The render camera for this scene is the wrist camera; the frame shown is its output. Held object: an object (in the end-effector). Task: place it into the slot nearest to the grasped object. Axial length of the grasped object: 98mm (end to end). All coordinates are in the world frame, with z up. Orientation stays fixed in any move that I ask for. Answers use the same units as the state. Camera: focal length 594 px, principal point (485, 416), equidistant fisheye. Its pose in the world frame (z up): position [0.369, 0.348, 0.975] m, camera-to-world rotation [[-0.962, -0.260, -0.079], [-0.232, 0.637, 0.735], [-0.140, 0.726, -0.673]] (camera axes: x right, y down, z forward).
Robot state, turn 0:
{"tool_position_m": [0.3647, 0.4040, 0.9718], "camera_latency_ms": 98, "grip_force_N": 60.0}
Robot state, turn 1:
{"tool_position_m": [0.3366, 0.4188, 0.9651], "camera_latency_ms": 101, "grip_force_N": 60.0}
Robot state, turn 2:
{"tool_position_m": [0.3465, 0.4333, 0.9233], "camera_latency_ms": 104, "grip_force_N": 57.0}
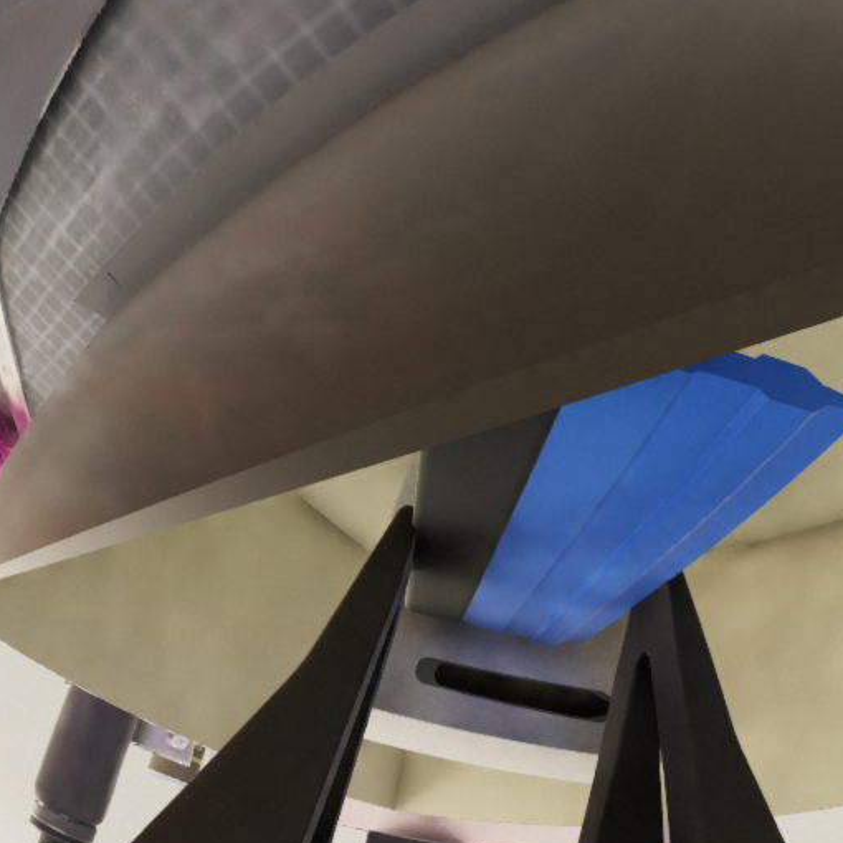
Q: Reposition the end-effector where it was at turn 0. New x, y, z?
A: [0.3647, 0.4040, 0.9718]
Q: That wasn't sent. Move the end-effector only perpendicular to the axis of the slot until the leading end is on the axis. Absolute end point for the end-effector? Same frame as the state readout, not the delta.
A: [0.3359, 0.4333, 0.9382]
